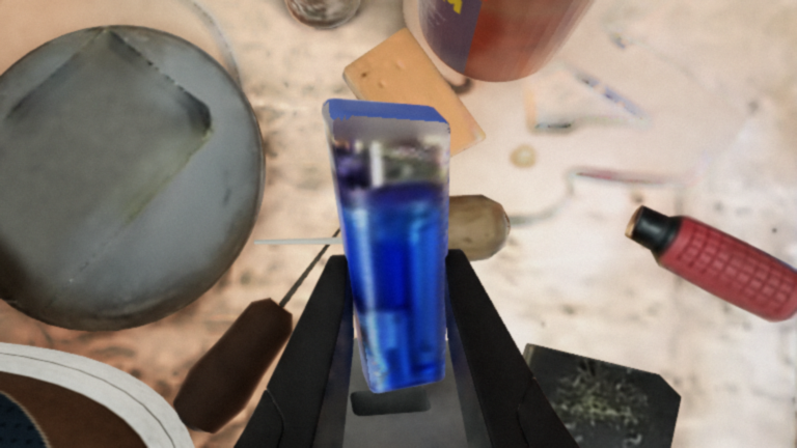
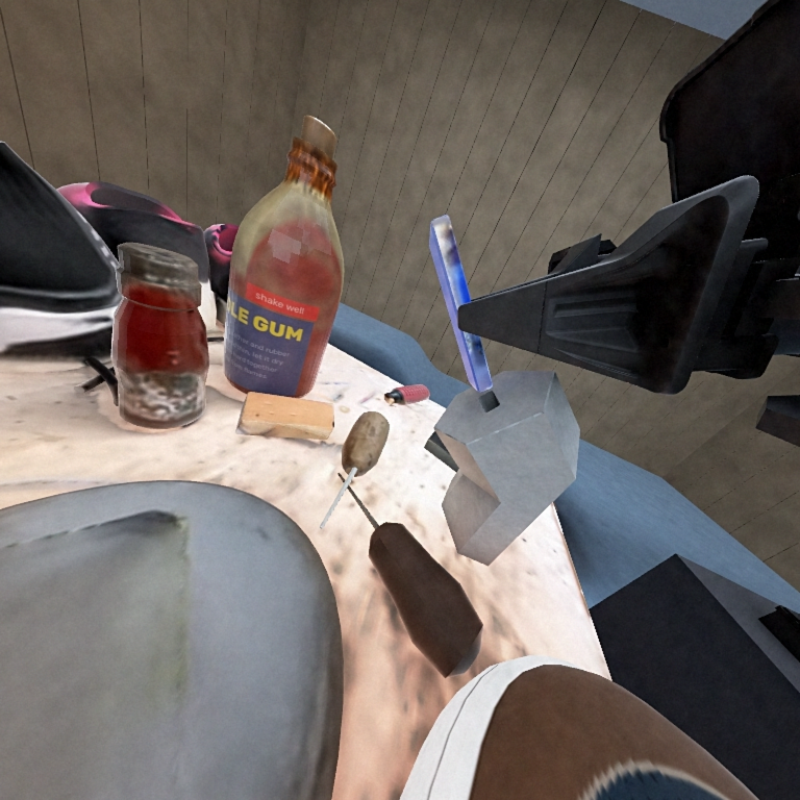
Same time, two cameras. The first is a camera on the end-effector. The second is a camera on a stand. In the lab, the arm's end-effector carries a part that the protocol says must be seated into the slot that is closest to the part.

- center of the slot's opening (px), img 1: (389, 401)
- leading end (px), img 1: (404, 377)
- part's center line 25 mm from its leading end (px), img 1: (399, 315)
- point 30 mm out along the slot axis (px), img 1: (380, 314)
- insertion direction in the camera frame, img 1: [0.07, 0.89, 0.46]
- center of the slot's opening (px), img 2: (488, 401)
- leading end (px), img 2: (480, 385)
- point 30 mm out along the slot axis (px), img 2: (463, 355)
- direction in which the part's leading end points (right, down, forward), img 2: [0.36, 0.88, 0.32]
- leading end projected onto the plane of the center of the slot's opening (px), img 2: (487, 397)
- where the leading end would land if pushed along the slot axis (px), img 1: (405, 400)

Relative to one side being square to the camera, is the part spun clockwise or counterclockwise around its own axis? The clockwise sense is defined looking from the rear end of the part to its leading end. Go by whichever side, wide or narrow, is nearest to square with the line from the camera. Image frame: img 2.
counterclockwise

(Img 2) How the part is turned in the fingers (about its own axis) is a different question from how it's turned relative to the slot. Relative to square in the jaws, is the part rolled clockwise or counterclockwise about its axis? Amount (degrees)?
10° counterclockwise

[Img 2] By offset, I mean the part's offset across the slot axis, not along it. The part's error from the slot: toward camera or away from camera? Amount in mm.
Away from camera, 4.5 mm.

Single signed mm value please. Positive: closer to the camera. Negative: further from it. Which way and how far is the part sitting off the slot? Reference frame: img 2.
-4.5

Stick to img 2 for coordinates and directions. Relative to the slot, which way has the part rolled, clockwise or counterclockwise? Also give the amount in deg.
8° counterclockwise
